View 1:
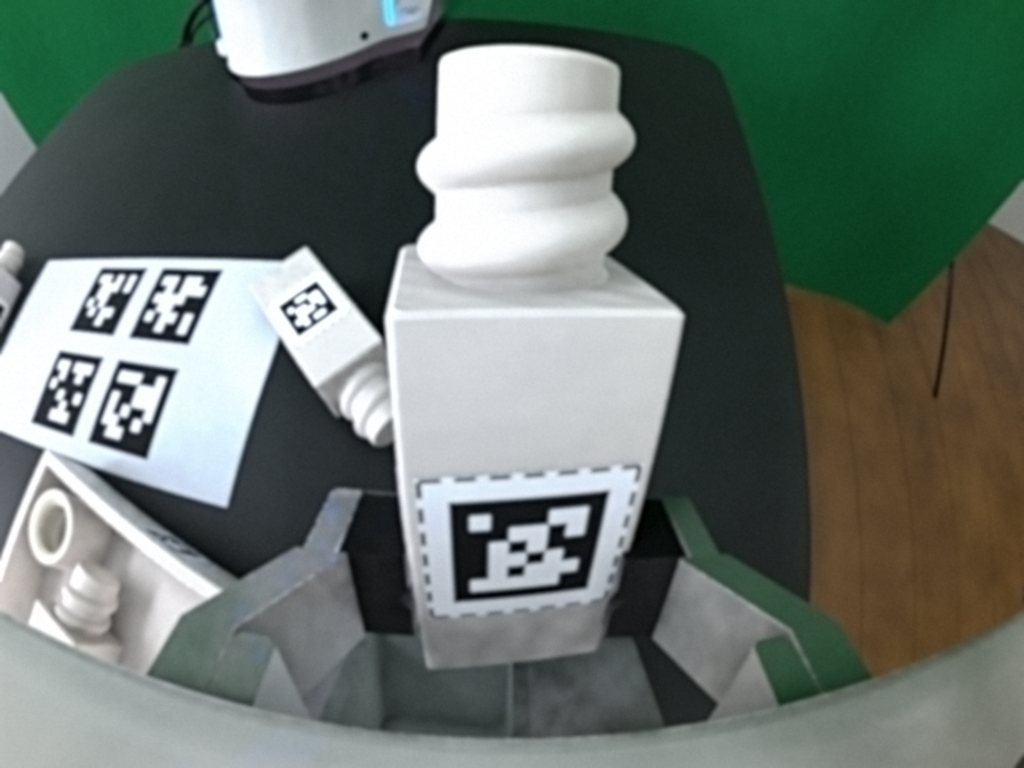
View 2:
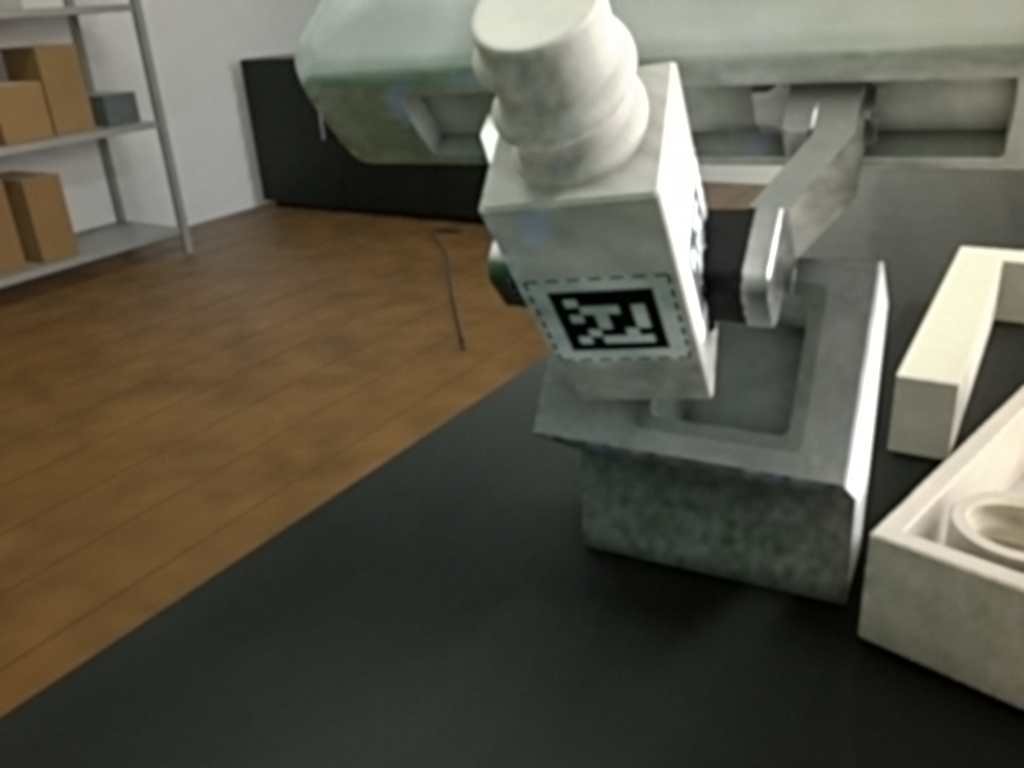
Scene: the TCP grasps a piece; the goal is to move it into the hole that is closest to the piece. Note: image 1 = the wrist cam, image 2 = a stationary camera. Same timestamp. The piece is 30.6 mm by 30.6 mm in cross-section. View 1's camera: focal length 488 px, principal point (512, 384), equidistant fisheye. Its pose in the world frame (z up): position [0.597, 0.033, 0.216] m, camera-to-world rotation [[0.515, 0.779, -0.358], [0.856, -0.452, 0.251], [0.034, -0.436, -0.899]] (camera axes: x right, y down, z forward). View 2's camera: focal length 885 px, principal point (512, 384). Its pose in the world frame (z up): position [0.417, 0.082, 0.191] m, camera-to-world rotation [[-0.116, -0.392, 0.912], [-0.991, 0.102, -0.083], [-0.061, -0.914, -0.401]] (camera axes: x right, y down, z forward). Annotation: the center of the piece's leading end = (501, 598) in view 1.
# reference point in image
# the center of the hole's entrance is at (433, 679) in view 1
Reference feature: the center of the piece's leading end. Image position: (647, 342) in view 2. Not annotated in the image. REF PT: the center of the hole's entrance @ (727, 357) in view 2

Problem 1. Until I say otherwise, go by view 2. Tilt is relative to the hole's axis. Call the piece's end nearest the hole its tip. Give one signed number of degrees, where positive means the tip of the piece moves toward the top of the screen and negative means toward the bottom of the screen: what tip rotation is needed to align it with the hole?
19.8

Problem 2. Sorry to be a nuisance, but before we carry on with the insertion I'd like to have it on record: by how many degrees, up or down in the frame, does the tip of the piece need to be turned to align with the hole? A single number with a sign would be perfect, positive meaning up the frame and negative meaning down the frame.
+19.8°

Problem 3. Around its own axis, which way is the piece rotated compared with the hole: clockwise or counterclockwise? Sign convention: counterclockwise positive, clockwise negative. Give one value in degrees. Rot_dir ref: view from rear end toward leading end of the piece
10.0

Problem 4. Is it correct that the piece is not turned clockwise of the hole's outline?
Yes

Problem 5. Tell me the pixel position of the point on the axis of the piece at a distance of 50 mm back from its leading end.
(595, 186)

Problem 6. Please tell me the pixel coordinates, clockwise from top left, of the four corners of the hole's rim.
(672, 285), (811, 296), (787, 436), (648, 415)

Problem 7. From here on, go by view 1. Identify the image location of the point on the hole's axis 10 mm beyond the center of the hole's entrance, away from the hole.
(431, 644)

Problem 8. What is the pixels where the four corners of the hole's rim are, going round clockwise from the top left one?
(374, 627), (511, 639), (512, 742), (335, 722)

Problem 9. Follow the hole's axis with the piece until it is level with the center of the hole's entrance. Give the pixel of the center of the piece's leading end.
(497, 676)

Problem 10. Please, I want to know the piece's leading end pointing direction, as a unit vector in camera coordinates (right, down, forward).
[-0.05, 0.88, 0.47]

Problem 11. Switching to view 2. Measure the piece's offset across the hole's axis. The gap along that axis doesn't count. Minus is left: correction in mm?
13.6 mm

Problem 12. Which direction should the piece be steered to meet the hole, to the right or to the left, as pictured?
It should be steered to the right.

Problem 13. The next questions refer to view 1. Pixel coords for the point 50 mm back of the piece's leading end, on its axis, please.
(514, 361)

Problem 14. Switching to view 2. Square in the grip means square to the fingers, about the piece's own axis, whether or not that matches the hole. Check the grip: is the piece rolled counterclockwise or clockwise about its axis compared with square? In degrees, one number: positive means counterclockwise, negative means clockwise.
8.4

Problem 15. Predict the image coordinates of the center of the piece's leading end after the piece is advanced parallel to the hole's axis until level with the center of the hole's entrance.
(671, 361)

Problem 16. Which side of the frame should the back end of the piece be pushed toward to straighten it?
Left

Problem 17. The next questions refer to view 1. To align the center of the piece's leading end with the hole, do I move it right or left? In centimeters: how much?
Left, 1.35 cm

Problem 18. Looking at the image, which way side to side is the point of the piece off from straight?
Right

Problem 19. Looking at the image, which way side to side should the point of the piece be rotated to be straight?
Left
